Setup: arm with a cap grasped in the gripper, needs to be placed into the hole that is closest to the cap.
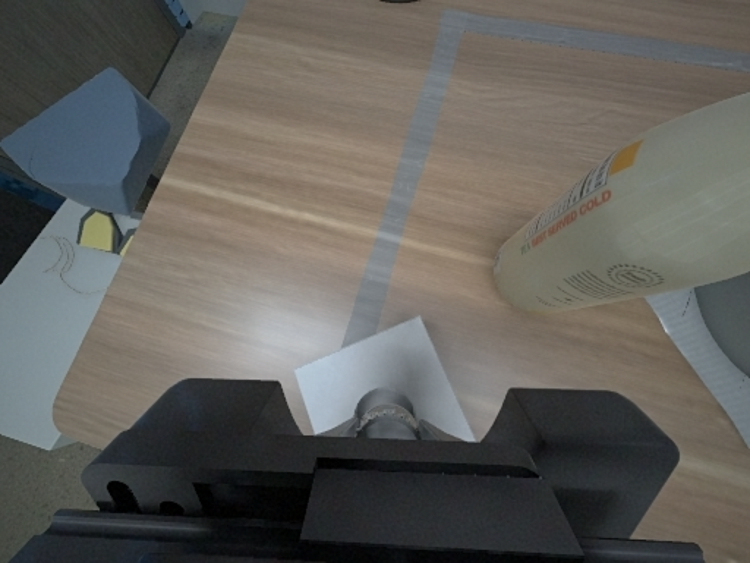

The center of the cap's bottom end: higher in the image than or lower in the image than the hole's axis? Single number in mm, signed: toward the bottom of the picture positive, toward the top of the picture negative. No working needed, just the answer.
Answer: 3.7

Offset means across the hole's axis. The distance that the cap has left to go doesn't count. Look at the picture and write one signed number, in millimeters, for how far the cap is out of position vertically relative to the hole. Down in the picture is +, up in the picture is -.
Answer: +3.7 mm

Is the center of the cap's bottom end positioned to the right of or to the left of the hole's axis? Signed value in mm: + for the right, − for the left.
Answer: 1.9

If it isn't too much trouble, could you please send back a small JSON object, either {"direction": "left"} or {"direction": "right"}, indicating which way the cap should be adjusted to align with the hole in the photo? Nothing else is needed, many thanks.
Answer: {"direction": "left"}

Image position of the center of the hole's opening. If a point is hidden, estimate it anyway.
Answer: x=384, y=420

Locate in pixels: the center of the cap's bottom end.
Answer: x=388, y=435

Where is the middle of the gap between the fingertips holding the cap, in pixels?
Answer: x=386, y=424

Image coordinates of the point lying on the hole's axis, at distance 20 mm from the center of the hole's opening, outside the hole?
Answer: x=384, y=431

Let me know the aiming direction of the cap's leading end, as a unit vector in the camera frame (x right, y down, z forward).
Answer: [0.04, 0.24, 0.97]

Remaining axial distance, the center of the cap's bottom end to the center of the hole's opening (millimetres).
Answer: Hard to tell from nearly end-on: probably 9 to 28 mm. A look from the side would help.

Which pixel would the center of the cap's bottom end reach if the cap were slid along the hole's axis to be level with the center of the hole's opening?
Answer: x=388, y=427

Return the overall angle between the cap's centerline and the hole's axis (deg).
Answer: 1°
